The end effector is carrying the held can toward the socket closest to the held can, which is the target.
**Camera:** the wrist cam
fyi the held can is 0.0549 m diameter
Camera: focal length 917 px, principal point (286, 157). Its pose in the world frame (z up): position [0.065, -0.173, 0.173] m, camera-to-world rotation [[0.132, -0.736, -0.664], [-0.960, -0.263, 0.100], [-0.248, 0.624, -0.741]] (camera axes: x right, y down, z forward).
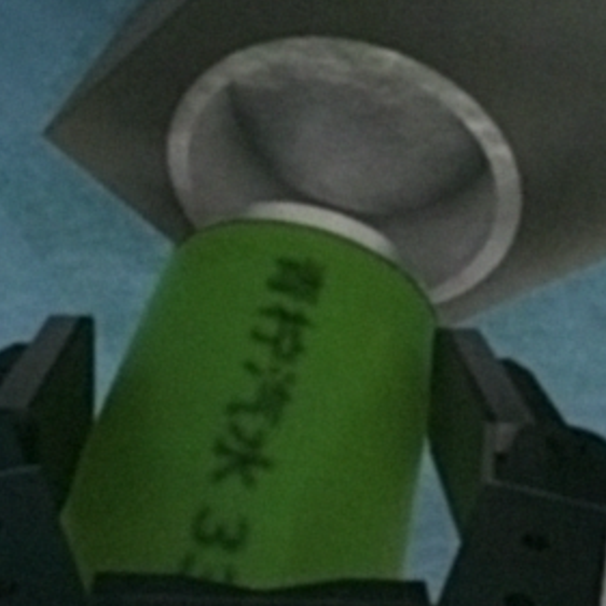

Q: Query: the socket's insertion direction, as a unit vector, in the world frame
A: [0.00, 0.00, -1.00]
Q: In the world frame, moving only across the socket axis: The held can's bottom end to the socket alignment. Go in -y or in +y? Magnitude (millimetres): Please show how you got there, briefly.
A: Move right ≈ 0.1 mm, along [-0.06, -1.00, 0.00]
Move away from the camera ≈ -21.0 mm, along [-1.00, 0.06, 0.00]
y: 0.1 × -1.0 + -21.0 × 0.06 = -1.4 mm
So: -y, 1.4 mm
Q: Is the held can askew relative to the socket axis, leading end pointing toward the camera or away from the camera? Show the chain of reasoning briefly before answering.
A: Leading end at (305, 285)
50 mm back along its center line: (234, 531)
If it were straight, that would be at (232, 517)
The difference has a component of 13.9 px away from the camera
At about 2.99 px/mm, that's 13.9 / 2.99 = 4.6 mm
Its back end leans asin(4.6 / 50) = 5° that way, so its leading end points toward the camera
So: Toward
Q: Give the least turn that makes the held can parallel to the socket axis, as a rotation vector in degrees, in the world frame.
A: [-1, 5, 0]
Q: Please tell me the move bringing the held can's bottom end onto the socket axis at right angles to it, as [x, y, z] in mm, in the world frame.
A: [20.9, -1.3, 0.0]
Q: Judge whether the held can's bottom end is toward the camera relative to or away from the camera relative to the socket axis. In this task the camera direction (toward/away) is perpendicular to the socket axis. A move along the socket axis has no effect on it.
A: Away
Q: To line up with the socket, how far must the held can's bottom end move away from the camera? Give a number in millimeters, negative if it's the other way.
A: -21.0
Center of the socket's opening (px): (337, 190)
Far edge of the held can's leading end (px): (285, 349)
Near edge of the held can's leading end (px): (330, 208)
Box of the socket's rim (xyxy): [188, 58, 497, 299]
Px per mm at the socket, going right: 5.3
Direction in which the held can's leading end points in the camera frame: [0.24, -0.69, 0.68]
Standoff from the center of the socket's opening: 6.5 mm
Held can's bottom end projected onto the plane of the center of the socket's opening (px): (313, 262)
